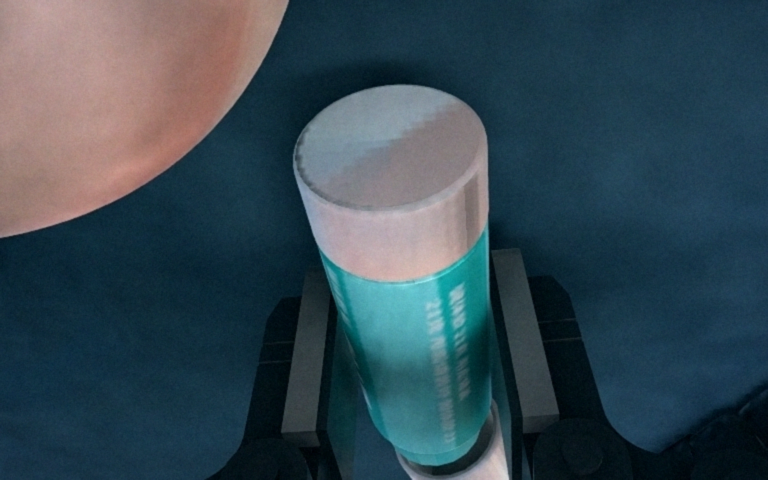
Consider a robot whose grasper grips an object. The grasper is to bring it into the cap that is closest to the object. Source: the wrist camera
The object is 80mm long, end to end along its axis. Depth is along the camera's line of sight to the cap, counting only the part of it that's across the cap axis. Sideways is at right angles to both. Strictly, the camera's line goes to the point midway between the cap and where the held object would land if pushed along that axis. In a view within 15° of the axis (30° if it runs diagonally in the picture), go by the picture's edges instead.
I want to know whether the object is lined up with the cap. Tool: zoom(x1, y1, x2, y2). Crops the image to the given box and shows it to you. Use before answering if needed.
zoom(200, 110, 570, 480)
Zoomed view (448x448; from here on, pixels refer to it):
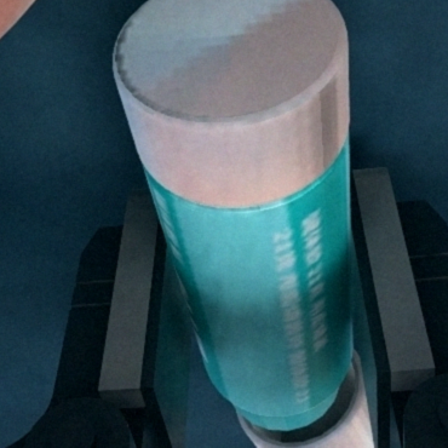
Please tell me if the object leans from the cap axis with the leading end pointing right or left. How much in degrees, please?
11° left
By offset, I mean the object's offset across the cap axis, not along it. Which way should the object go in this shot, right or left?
It should go right.
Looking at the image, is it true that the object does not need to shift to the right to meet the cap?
No
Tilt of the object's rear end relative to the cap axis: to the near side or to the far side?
Near side
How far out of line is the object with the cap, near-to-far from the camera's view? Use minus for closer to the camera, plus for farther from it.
-1.9 mm
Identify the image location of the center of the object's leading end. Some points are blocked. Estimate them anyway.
(282, 374)
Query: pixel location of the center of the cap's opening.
(297, 386)
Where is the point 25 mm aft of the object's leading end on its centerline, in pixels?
(270, 302)
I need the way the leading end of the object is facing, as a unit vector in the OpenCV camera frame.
[0.13, 0.65, 0.75]
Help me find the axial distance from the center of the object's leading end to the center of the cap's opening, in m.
0.0086
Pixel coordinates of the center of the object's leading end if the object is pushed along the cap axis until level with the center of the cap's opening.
(297, 397)
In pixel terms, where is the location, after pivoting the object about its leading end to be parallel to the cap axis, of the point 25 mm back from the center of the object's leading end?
(231, 297)
